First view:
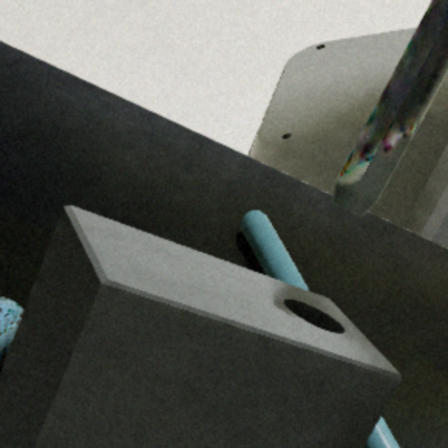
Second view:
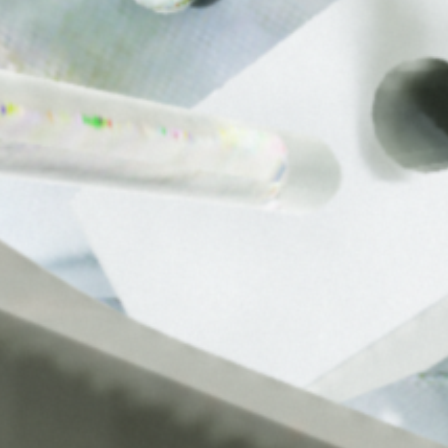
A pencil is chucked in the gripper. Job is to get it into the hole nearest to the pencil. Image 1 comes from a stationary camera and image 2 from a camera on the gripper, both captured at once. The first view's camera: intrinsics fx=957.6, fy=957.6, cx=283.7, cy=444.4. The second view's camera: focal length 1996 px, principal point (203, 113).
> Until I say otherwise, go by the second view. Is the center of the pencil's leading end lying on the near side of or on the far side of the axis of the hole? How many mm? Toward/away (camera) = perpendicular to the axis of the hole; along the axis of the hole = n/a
3.1 mm to the far side
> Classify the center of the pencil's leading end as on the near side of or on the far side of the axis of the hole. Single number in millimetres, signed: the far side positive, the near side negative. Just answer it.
3.1
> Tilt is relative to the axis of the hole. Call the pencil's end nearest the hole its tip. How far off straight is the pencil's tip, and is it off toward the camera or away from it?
3°, away from the camera
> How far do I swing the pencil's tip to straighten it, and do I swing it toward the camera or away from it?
3°, toward the camera
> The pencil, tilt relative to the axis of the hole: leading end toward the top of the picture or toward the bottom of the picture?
Down
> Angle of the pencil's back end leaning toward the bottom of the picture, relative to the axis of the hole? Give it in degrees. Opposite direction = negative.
-8
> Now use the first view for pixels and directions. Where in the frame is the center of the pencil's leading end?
(346, 209)
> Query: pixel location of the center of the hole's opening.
(314, 316)
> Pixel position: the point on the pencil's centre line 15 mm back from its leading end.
(400, 110)
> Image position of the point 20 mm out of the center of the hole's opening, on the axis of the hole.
(376, 194)
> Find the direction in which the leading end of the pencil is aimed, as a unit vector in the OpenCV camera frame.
[-0.47, 0.85, 0.23]
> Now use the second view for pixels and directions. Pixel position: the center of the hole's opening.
(425, 114)
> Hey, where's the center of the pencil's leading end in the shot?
(316, 176)
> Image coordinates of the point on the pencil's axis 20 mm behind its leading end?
(204, 157)
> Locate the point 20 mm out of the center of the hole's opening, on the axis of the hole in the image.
(327, 124)
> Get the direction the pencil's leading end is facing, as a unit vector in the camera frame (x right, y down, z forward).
[0.46, 0.10, 0.88]
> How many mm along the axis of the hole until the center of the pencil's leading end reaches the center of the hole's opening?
16.7 mm
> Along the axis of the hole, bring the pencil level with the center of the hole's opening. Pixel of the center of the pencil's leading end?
(399, 164)
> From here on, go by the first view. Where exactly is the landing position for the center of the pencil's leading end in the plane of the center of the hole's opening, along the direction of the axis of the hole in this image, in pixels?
(294, 313)
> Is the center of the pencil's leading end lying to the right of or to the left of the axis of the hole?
Left
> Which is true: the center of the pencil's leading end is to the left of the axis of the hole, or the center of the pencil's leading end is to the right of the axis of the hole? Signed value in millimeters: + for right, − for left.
-2.8
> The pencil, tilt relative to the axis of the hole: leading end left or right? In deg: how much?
2 degrees left
